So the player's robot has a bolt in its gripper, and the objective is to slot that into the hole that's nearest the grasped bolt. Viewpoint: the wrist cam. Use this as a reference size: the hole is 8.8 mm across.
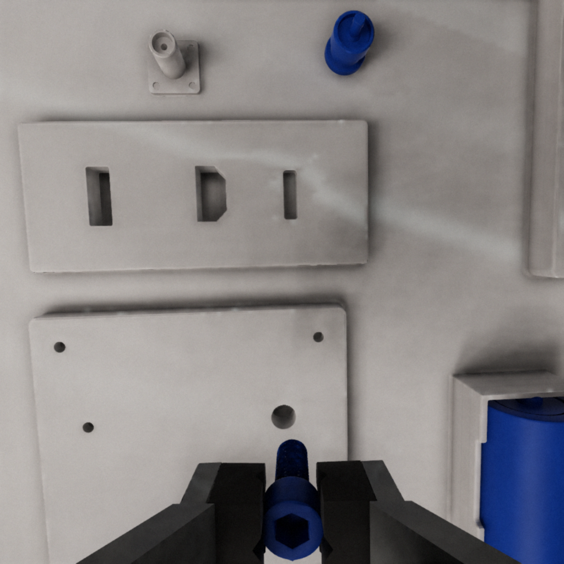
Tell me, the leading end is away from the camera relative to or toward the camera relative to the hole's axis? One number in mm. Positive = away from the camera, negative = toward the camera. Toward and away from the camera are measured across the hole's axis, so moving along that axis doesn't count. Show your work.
Leading end at (292, 452), hole at (283, 417)
Gap along the axis ≈ 34.9 mm
Pushed straight in, it lands at (283, 400)
Its miss has a component of 16.7 px toward the camera
Scale that way ≈ 2.65 px/mm
Offset = 16.7 / 2.65 = 6.3 mm
Answer: -6.3
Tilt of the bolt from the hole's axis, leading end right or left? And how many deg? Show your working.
Leading end at (292, 452)
20 mm back along its center line: (292, 502)
If it were straight, that would be at (300, 502)
The difference has a component of 7.9 px left
At about 4.62 px/mm, that's 7.9 / 4.62 = 1.7 mm
Its tail end leans asin(1.7 / 20) = 5° that way, so its leading end points right
Answer: 5° right
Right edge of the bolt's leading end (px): (307, 450)
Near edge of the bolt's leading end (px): (290, 438)
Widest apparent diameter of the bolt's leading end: 30 px
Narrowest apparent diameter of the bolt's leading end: 28 px
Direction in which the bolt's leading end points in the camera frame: [0.03, -0.09, 1.00]
